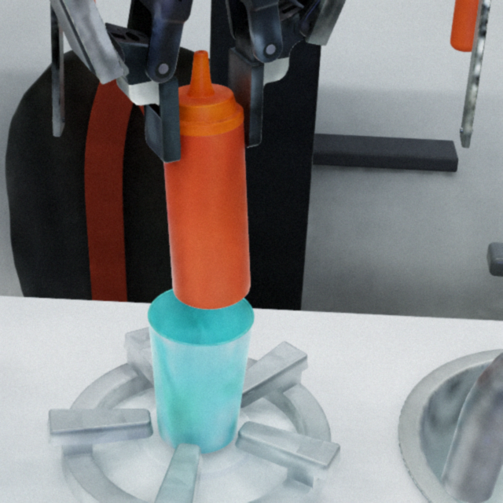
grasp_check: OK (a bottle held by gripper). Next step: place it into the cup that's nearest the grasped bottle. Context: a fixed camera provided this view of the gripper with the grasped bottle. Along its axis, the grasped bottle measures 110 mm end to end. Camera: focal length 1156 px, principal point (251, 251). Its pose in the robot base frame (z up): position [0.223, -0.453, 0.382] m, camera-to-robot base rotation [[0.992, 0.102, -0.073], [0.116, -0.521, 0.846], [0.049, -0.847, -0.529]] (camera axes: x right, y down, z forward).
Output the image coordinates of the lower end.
(211, 288)
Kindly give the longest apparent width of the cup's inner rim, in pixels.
101 px
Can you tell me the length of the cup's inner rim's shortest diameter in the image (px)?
58 px
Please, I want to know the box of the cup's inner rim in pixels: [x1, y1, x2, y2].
[150, 285, 251, 344]
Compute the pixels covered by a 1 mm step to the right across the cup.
2.2
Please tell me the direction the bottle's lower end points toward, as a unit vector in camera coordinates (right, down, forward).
[0.03, 0.84, 0.53]
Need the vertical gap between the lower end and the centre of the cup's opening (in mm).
12 mm
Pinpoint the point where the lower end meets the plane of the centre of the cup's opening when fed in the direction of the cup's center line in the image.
(211, 310)
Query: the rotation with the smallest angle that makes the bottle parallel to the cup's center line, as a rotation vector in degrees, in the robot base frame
[-1, 5, 0]
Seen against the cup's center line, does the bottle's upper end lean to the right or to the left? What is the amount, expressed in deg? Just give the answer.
left, 4.6 degrees
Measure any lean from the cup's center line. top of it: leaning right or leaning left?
left
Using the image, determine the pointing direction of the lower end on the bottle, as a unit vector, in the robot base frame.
[0.08, 0.02, -1.00]
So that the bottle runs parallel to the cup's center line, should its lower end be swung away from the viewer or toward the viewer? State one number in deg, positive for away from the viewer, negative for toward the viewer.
-0.3
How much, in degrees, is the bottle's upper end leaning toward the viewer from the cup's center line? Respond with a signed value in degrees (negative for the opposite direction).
0.3
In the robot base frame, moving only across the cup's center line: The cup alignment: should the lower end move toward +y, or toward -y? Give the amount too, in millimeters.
-y, 3 mm
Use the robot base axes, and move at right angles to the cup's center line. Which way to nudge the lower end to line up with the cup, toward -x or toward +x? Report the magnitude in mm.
-x, 4 mm
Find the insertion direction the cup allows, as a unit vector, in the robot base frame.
[0.00, 0.00, -1.00]
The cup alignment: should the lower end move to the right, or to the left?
left
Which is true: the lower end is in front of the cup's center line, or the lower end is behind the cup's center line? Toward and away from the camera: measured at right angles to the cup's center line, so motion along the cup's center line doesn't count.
behind
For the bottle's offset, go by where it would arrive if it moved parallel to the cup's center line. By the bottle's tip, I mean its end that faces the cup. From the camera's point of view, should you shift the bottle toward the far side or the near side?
The near side
